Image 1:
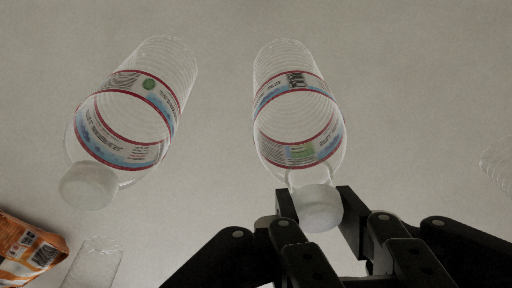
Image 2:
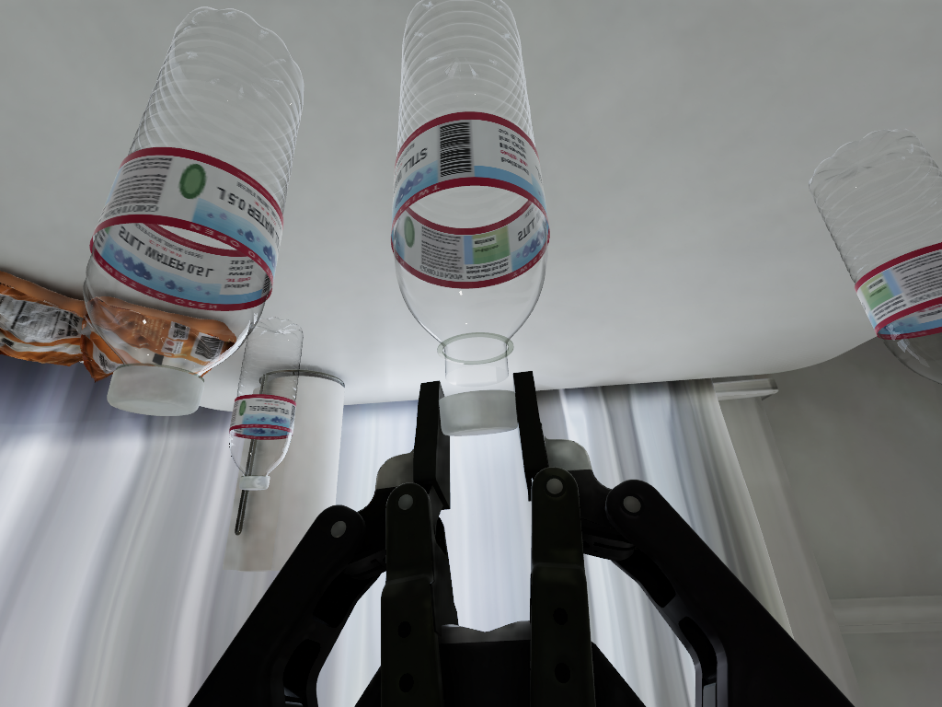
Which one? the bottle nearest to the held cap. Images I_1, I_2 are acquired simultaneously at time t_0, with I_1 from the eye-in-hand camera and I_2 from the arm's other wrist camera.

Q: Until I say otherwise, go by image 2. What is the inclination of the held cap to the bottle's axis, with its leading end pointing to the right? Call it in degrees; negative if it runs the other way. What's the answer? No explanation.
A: -2
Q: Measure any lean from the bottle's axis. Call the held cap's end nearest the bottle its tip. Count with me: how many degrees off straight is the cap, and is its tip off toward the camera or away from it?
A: 6 degrees, toward the camera.
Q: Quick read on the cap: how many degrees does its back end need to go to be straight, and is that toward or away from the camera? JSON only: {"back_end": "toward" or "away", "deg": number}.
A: {"back_end": "toward", "deg": 6}
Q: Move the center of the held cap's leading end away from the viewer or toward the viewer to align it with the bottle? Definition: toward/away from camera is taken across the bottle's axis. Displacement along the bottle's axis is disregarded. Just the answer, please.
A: Toward
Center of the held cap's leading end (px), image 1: [313, 201]
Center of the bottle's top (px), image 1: [311, 188]
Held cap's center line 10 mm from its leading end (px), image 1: [316, 216]
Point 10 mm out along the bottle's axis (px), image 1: [315, 202]
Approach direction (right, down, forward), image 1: [-0.02, -0.56, 0.83]
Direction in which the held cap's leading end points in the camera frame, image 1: [-0.04, -0.65, 0.76]
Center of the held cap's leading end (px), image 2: [477, 398]
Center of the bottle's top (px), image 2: [477, 377]
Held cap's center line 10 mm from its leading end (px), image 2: [480, 426]
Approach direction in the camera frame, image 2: [-0.05, -0.92, 0.39]
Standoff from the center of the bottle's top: 7 mm
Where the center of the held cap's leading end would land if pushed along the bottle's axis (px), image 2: [476, 379]
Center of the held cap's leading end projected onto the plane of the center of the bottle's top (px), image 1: [310, 191]
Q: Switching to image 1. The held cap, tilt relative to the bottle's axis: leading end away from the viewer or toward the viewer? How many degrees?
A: Toward, 7°
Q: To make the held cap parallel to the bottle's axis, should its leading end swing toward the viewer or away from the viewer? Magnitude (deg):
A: Away, 7°
